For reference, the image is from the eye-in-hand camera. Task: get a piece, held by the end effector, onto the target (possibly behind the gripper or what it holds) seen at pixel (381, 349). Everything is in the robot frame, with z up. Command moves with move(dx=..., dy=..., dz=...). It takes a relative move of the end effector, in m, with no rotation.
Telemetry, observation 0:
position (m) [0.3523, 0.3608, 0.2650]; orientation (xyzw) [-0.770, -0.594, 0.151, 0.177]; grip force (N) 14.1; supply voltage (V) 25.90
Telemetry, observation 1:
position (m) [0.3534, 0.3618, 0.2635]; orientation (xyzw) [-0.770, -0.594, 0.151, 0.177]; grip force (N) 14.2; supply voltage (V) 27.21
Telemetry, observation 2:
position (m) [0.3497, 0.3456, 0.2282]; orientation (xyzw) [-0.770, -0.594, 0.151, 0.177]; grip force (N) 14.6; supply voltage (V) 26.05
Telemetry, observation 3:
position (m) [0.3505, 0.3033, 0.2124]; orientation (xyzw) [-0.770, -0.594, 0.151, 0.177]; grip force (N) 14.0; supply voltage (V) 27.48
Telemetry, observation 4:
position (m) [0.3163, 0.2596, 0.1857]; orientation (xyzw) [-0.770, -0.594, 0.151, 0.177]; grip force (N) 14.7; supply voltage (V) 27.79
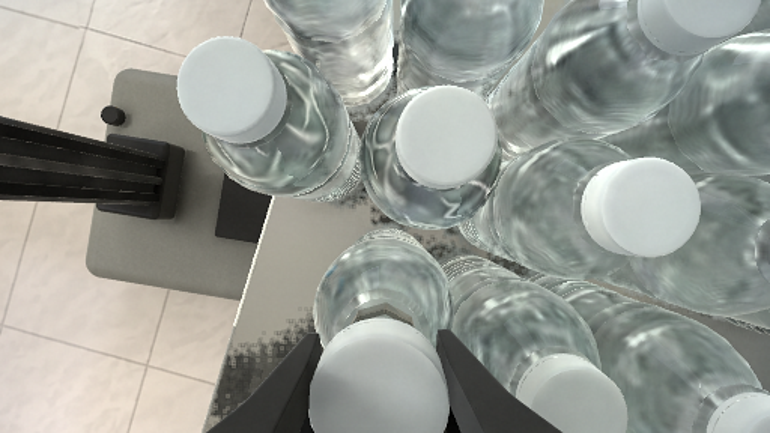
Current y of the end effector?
0.2596
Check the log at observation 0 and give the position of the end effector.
[0.3523, 0.3608, 0.2650]
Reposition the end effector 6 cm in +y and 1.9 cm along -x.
move(dx=-0.0190, dy=0.0600, dz=0.0000)
